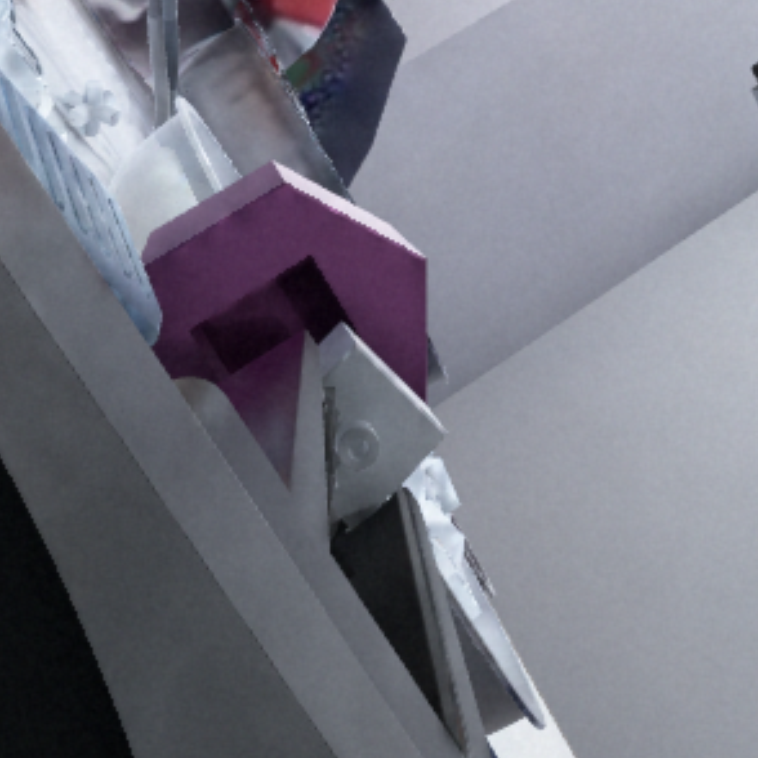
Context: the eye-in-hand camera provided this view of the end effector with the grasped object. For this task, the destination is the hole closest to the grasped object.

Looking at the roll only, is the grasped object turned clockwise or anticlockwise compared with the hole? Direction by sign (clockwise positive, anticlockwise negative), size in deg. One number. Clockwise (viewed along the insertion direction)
-14

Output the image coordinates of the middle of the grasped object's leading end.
(339, 408)

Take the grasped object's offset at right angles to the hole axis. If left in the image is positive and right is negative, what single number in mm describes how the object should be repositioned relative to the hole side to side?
+4.9 mm

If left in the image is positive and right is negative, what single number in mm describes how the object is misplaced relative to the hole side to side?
-4.9 mm

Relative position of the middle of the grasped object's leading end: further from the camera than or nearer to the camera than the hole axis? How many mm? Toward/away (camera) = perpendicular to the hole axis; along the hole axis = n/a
further, 9.9 mm

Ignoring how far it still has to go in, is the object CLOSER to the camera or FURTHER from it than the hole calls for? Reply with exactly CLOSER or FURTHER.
FURTHER

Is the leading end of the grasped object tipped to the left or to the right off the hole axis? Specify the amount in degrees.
left, 2°

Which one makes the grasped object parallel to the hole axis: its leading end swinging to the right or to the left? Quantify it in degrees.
right, 2°

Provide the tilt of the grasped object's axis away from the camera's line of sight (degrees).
20°

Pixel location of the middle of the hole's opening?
(285, 349)

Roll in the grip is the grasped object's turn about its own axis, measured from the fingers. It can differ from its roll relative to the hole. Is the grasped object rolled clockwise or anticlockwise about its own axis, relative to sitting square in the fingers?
anticlockwise

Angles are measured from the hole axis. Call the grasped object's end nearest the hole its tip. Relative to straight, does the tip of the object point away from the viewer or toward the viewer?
away

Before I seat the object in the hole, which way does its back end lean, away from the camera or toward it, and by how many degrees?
Toward the camera, by 2 degrees.

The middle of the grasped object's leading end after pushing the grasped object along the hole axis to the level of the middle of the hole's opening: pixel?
(337, 401)

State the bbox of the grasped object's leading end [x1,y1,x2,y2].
[251, 320, 424, 497]

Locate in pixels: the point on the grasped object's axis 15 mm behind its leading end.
(357, 446)

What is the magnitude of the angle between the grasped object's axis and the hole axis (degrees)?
3°
